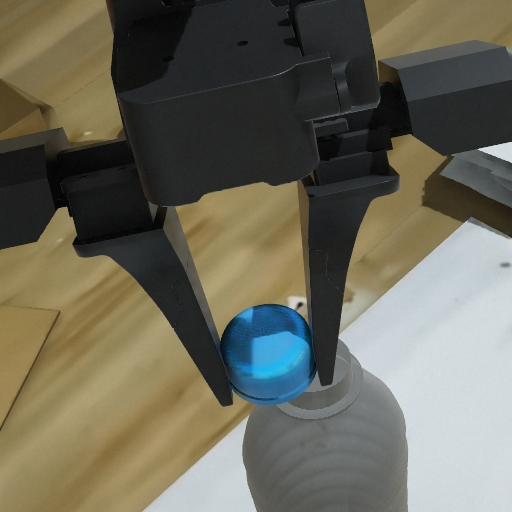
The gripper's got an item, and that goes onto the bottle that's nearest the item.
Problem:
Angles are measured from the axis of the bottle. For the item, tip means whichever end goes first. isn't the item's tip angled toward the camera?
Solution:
no
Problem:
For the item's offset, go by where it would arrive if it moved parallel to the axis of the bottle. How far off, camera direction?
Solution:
1.1 mm too close to the camera.
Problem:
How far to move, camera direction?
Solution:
1.1 mm away from the camera.
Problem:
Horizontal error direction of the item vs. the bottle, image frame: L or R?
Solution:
L
